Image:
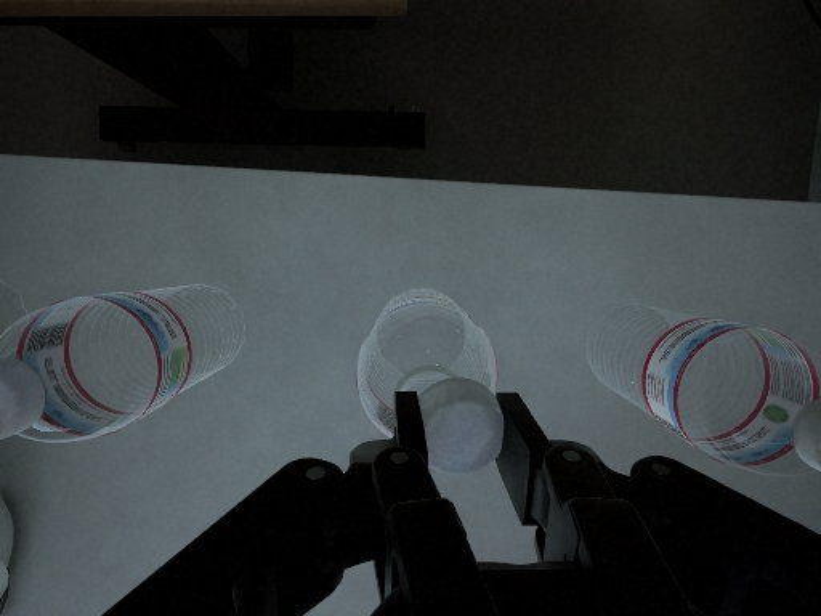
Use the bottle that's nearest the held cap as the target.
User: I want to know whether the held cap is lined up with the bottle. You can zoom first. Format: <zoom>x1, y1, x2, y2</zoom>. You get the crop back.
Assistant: <zoom>340, 310, 540, 510</zoom>
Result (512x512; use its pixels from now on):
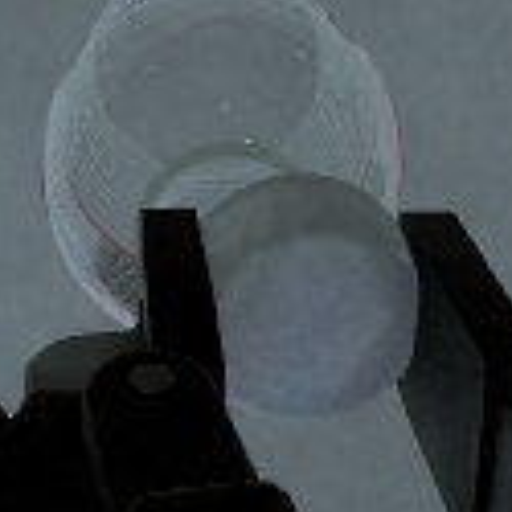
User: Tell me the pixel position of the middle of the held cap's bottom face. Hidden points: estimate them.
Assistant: (295, 276)
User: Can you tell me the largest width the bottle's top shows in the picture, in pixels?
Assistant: 167
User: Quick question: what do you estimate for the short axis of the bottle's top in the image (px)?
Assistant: 161
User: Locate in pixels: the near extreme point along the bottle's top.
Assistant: (217, 179)
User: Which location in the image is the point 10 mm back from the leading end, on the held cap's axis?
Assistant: (306, 319)
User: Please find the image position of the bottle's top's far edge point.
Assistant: (249, 339)
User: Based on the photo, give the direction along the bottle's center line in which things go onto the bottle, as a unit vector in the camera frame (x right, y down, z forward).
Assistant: [0.00, -0.10, 1.00]
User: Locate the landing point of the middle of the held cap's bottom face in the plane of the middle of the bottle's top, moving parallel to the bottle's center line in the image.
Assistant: (285, 242)
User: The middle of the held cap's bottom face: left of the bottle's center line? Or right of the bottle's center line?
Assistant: right
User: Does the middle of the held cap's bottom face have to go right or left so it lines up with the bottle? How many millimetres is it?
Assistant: 7.4 mm left
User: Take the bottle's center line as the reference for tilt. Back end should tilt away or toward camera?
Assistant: toward
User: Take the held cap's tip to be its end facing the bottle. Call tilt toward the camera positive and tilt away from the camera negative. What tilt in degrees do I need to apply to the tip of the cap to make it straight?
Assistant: -12°
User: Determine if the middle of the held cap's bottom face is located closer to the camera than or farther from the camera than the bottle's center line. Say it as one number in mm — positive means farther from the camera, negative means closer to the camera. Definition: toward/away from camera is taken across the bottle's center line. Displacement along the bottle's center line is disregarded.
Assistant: -1.0
